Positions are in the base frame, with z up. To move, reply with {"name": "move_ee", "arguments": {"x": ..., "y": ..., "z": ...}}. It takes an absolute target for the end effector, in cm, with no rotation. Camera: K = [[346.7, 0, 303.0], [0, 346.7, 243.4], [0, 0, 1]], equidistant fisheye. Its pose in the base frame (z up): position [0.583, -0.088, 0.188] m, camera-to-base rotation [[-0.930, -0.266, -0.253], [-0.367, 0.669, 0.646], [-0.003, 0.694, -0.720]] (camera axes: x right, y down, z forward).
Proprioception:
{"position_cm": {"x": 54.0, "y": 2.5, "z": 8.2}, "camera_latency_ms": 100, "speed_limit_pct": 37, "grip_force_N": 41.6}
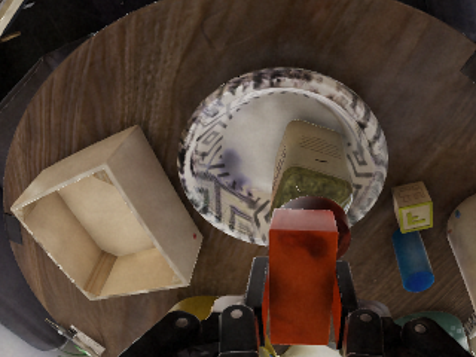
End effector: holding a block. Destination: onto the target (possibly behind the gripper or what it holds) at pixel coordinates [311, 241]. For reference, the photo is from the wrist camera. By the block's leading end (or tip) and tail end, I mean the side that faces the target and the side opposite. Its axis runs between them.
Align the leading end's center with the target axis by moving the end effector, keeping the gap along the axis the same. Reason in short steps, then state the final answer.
Now at {"x": 54.0, "y": 2.5, "z": 8.2}
Move by {"x": -0.5, "y": -0.2, "z": 0.0}
x: 54.0 - 0.5 = 53.5
y: 2.5 - 0.2 = 2.3
z: 8.2 + 0.0 = 8.2
Answer: {"name": "move_ee", "arguments": {"x": 53.5, "y": 2.3, "z": 8.2}}
